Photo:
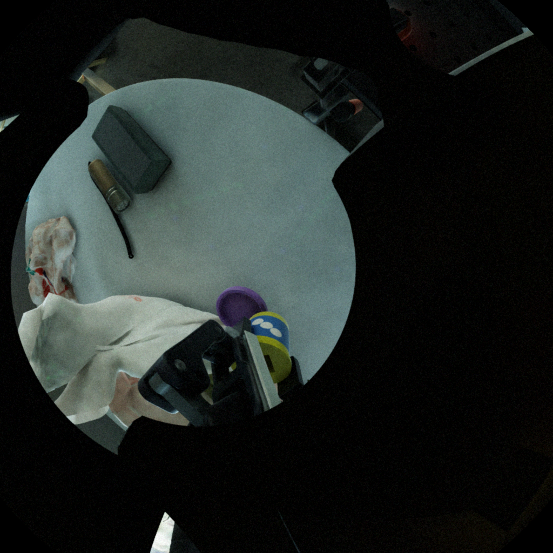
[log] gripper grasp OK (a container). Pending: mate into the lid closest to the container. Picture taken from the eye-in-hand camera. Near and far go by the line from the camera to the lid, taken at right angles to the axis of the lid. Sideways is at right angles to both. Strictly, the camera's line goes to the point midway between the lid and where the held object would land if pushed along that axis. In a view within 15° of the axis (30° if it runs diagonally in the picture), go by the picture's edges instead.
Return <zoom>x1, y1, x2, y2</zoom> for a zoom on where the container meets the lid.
<zoom>220, 240, 410, 430</zoom>
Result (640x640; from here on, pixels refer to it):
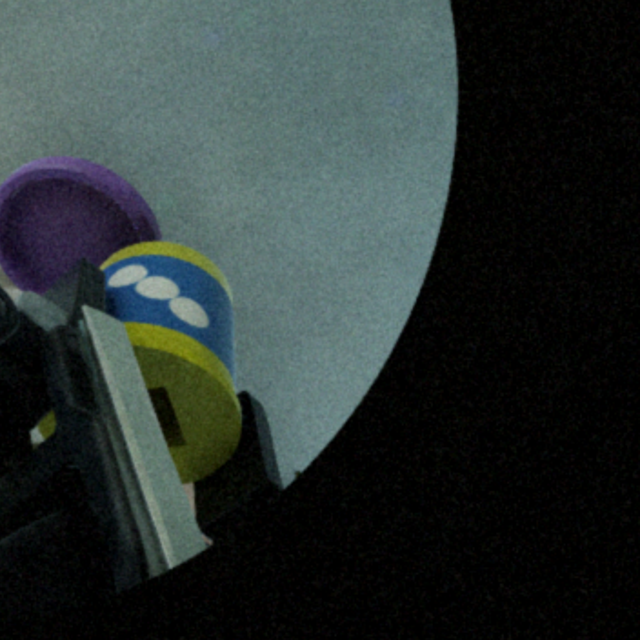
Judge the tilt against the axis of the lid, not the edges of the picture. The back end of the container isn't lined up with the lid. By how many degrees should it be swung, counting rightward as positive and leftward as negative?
-8°
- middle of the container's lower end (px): [162, 296]
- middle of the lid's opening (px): [68, 247]
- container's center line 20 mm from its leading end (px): [153, 343]
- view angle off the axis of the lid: 38 degrees
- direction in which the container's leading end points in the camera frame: [0.09, -0.41, 0.91]
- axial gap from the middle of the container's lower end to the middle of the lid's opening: 5 mm
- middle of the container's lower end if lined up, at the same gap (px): [62, 256]
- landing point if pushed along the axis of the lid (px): [167, 287]
